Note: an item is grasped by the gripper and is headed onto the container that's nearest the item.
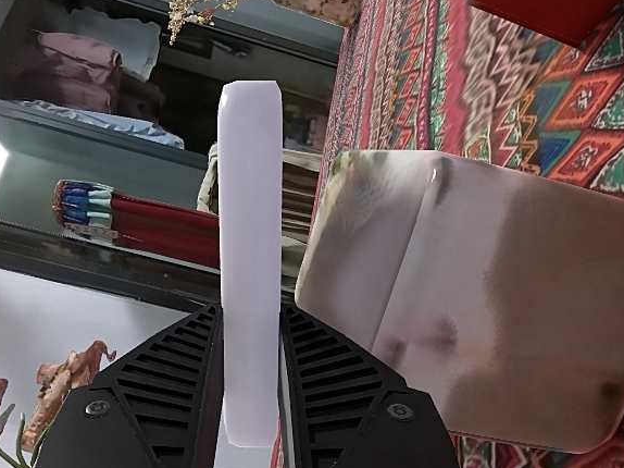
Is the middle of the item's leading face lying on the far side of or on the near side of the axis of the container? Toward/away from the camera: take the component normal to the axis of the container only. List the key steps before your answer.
Leading end at (271, 206), container at (341, 250)
Gap along the axis ≈ 41.7 mm
Pushed straight on, it lands at (358, 229)
Its miss has a component of 11.0 px to the near side
Scale that way ≈ 0.64 px/mm
Offset = 11.0 / 0.64 = 17.2 mm
Final answer: Near side

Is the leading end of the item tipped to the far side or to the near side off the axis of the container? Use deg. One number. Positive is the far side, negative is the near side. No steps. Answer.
-5

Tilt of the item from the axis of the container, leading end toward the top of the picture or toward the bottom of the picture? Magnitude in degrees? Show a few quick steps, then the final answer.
Leading end at (271, 206)
20 mm back along its center line: (227, 207)
If it were straight, that would be at (228, 195)
The difference has a component of 11.7 px toward the bottom of the picture
At about 2.23 px/mm, that's 11.7 / 2.23 = 5.2 mm
Its back end leans asin(5.2 / 20) = 15° that way, so its leading end points toward the top of the picture
Final answer: 15° up

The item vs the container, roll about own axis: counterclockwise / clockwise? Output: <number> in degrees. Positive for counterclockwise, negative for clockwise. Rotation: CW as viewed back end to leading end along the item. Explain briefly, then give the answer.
Across its leading end, its midline runs from (271, 308) to (271, 92)
Matched to the container, that would run from (271, 311) to (271, 93)
So it's rolled about 4° clockwise
Final answer: -4

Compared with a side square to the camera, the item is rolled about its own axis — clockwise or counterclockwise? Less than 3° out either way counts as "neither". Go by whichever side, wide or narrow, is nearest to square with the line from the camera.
Clockwise

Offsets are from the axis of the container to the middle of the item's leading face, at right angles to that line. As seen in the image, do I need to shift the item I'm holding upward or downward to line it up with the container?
downward
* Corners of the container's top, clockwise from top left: (335, 149), (446, 151), (351, 430), (291, 296)
